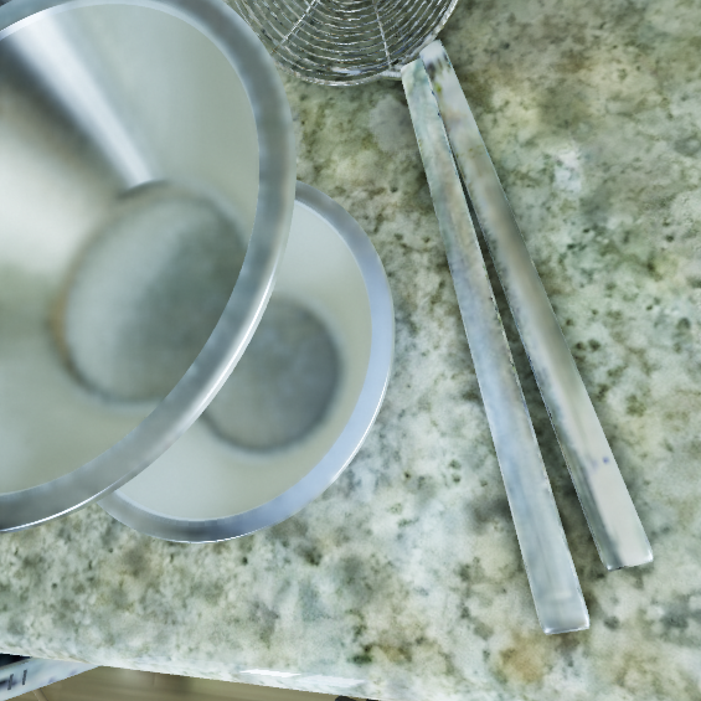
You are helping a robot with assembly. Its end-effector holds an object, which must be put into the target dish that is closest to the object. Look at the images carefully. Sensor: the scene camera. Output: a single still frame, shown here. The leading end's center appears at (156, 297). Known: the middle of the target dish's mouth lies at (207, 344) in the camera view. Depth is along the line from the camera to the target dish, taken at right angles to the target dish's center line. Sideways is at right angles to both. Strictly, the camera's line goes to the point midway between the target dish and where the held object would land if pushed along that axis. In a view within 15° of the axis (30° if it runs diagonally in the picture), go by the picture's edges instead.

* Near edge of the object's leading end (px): (246, 342)
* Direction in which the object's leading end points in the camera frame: [0.28, 0.21, 0.94]
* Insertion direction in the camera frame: [0.25, 0.21, 0.94]
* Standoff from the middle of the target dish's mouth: 32.2 mm
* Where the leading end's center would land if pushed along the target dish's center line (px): (213, 327)
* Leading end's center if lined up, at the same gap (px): (149, 316)
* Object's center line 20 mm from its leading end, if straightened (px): (110, 272)
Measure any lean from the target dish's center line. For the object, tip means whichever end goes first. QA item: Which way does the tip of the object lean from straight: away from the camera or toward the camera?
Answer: The tip leans 2° toward the camera.
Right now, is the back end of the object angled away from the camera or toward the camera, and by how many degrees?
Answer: Away from the camera, 2 degrees
